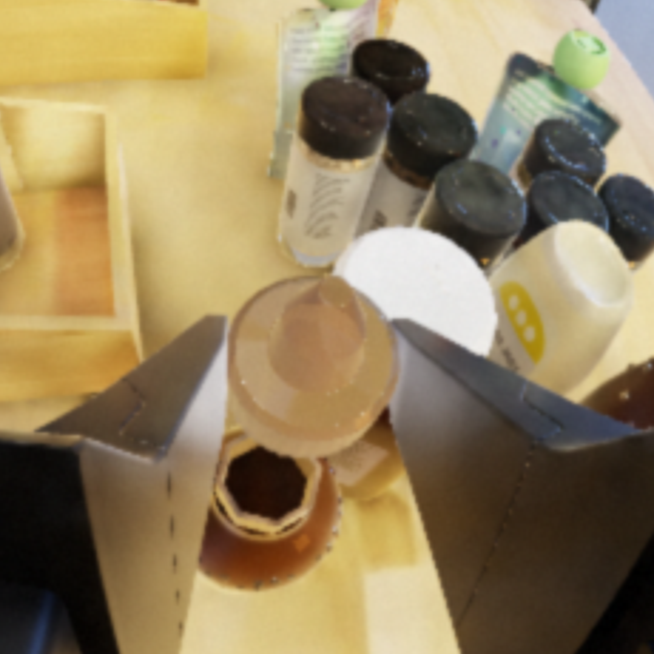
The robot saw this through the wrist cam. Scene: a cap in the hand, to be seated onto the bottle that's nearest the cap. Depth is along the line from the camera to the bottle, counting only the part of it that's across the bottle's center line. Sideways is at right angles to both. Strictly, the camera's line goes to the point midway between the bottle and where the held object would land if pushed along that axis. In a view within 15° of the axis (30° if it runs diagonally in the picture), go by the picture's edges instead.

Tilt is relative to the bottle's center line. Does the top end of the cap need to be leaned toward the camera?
No
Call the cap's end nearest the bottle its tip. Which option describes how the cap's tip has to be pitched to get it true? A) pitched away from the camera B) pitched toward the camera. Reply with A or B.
B
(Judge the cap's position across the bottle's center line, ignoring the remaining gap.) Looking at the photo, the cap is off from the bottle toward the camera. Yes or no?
No
